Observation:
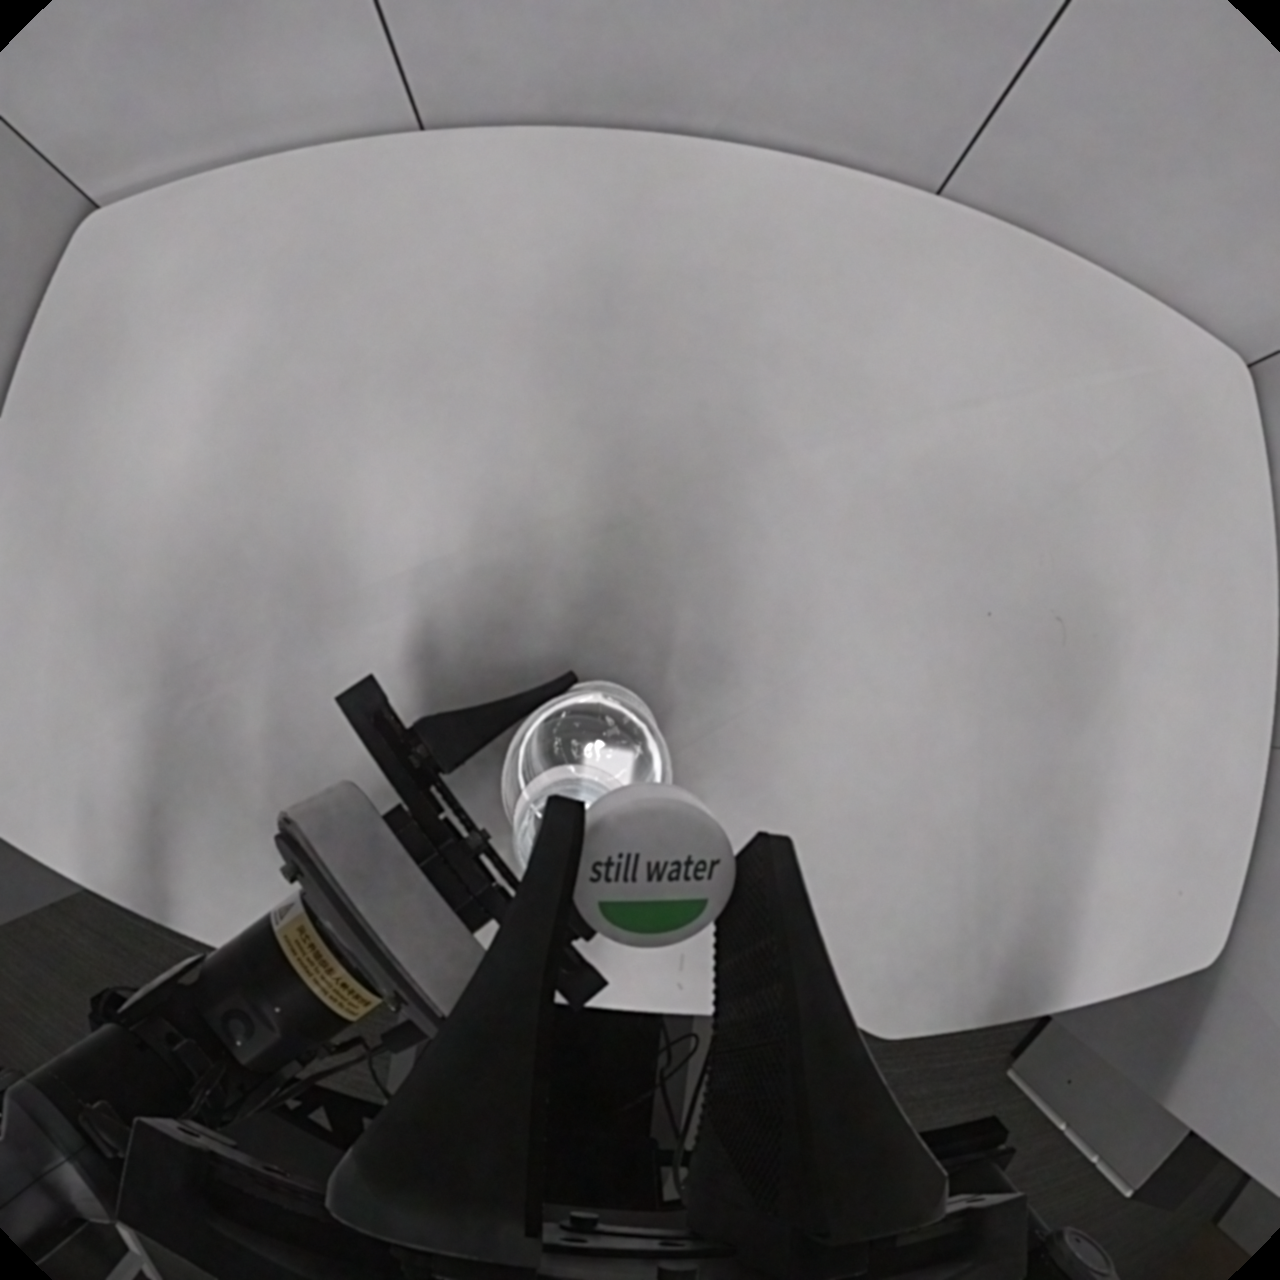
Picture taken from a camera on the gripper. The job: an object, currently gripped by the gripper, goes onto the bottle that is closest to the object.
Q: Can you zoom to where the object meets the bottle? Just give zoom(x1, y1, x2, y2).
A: zoom(460, 620, 920, 1080)
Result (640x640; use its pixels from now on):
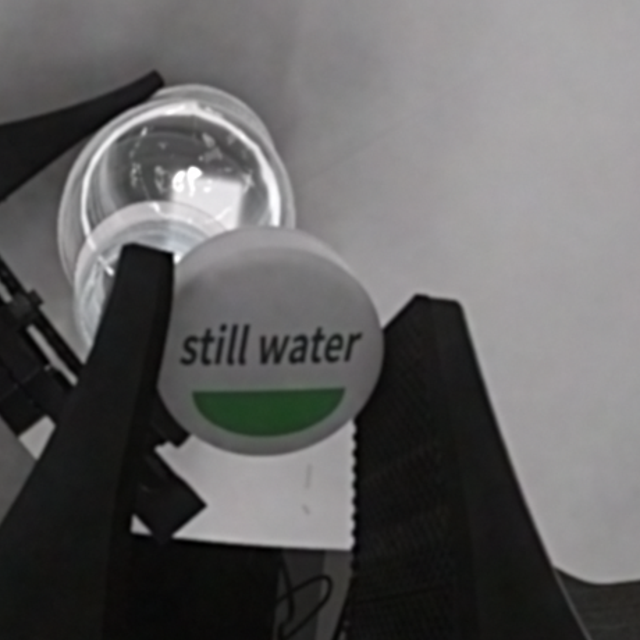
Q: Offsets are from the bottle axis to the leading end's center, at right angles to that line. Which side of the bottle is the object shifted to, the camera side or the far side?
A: The camera side, 4.5 mm.
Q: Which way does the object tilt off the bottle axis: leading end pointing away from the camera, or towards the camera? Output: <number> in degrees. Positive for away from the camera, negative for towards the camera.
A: -2
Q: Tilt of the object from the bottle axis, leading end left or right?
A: left
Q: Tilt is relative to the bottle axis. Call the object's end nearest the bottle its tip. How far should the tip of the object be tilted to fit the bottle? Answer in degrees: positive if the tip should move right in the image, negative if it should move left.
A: +6°
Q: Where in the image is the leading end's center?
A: [258, 327]
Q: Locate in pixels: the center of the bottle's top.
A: [152, 316]
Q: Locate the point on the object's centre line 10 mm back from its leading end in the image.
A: [269, 354]
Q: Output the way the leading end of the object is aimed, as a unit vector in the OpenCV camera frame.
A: [-0.13, -0.02, 0.99]
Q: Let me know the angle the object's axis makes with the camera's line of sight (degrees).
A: 23°
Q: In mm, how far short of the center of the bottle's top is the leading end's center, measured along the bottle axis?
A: 14.8 mm
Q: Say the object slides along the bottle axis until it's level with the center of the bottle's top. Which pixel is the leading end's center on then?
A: [254, 298]
